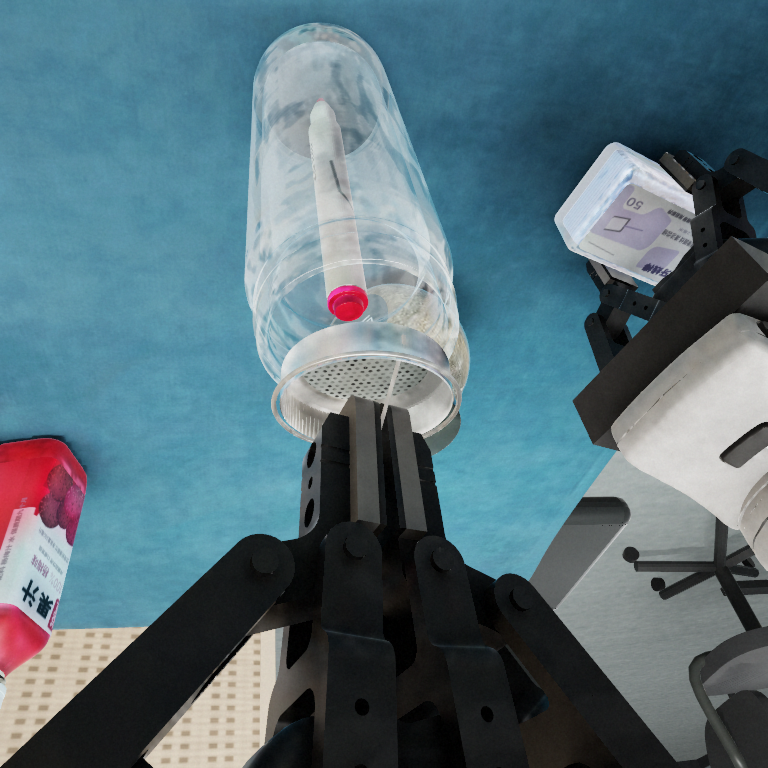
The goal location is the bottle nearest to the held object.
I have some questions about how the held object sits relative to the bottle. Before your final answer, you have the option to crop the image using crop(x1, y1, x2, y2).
crop(160, 200, 490, 530)
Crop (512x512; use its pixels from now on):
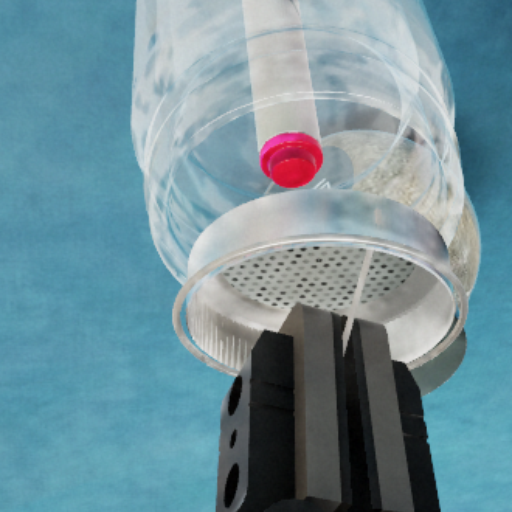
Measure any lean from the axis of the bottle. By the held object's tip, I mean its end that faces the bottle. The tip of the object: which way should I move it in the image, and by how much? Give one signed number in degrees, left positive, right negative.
6°
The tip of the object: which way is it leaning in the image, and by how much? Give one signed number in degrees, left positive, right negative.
-6°
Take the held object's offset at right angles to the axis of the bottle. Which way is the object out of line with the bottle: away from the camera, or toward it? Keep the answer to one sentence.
It is out of line away from the camera.
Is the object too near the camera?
No
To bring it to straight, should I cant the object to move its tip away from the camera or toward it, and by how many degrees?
Tip away from the camera, 11°
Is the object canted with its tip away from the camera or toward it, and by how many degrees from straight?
Tip toward the camera, 11°
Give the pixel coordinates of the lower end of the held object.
(318, 258)
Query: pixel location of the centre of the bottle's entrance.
(310, 220)
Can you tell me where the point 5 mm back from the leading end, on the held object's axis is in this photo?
(319, 281)
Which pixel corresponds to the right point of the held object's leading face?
(440, 249)
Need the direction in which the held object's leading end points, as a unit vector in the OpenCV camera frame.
[-0.05, -0.84, 0.54]
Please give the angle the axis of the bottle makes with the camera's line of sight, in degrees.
42°
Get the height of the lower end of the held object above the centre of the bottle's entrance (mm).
9.9 mm
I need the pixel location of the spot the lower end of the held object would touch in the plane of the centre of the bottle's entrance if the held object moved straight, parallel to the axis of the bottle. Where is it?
(313, 222)
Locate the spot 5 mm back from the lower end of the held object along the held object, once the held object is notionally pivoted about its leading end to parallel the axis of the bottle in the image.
(322, 277)
